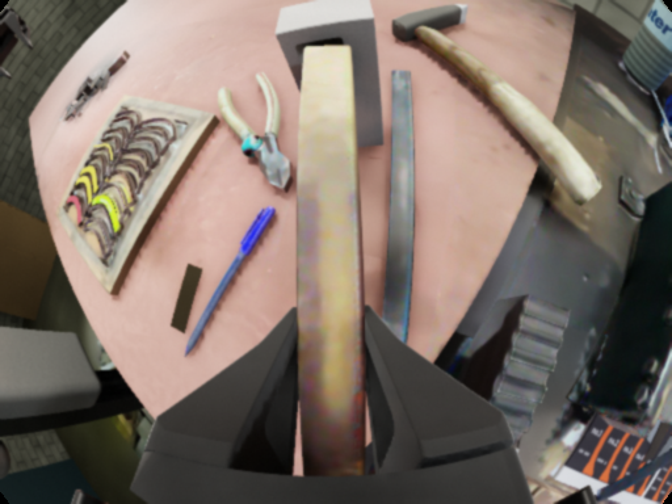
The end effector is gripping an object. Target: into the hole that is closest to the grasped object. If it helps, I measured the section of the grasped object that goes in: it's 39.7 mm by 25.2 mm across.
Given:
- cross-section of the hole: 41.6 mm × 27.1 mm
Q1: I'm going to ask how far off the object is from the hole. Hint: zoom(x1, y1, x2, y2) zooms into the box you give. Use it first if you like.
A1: zoom(190, 0, 590, 400)
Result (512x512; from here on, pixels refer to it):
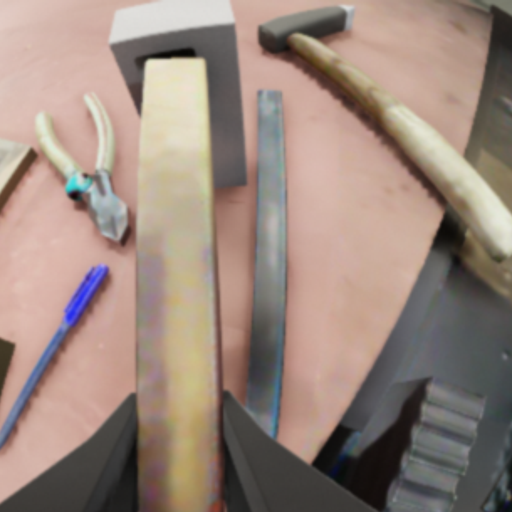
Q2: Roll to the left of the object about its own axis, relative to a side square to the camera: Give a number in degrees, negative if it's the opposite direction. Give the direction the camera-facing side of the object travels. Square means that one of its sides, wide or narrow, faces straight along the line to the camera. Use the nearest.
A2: 1
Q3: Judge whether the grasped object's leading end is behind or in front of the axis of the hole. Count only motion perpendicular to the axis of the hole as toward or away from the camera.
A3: in front
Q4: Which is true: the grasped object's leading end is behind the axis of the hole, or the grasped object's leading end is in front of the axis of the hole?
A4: in front
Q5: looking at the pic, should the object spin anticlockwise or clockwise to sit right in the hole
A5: anticlockwise
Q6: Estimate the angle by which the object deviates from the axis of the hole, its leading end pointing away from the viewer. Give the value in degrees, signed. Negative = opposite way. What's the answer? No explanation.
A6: -4
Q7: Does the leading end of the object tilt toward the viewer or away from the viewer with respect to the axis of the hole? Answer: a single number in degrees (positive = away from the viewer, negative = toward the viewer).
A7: -4
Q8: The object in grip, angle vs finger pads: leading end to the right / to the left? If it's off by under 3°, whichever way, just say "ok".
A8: ok
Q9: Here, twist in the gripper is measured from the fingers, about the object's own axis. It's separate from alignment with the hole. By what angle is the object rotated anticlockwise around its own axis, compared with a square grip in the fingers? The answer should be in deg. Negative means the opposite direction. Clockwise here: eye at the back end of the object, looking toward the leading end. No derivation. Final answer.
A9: 0
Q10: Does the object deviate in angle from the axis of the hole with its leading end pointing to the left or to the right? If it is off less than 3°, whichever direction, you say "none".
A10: none
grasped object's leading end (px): [176, 88]
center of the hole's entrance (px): [172, 85]
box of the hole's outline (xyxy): [133, 47, 206, 117]
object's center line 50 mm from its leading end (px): [177, 175]
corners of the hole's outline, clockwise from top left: [133, 57], [194, 47], [206, 110], [155, 117]
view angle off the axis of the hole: 39°
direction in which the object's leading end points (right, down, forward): [-0.02, -0.99, 0.17]
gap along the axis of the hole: 8 mm
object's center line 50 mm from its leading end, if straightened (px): [178, 171]
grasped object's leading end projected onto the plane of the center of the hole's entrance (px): [176, 78]
